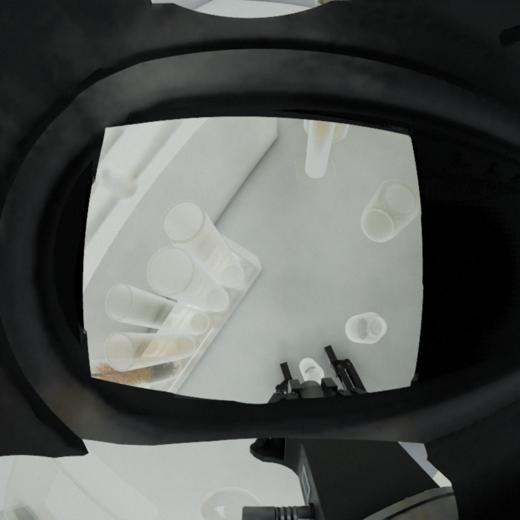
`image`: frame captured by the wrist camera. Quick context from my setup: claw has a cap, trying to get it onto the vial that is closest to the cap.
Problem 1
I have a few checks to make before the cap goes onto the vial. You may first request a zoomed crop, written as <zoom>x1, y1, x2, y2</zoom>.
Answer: <zoom>250, 330, 350, 430</zoom>
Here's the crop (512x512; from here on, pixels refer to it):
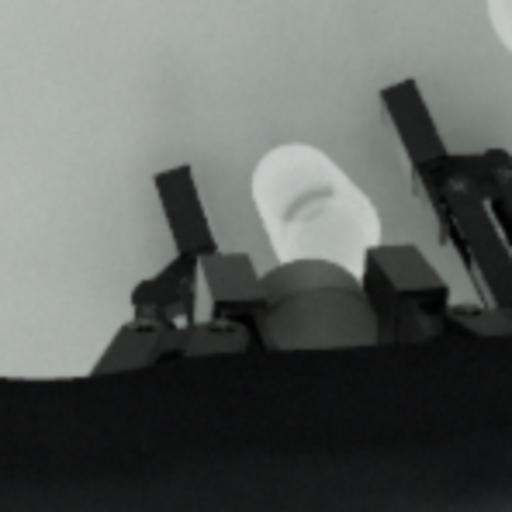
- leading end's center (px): (301, 312)
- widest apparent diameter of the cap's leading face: 129 px
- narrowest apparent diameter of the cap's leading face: 106 px
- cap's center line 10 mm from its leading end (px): (314, 340)
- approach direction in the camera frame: [0.09, 0.27, 0.96]
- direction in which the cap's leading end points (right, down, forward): [-0.01, 0.05, 1.00]
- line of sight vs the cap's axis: 28°
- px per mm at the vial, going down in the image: 5.3
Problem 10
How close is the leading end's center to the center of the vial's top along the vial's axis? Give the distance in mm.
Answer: Unclear when looking along the axis: about 6 to 32 mm. A look from the side would settle it.
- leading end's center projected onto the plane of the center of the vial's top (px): (287, 278)
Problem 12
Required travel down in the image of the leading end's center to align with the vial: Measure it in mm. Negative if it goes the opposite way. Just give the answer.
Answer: -5.6
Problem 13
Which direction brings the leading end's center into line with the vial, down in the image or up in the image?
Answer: up
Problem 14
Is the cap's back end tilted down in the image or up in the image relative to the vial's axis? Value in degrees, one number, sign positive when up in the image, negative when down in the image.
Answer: -13
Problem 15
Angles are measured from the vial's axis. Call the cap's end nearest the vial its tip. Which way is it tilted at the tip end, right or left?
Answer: left
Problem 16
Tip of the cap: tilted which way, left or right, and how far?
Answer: 6° to the left
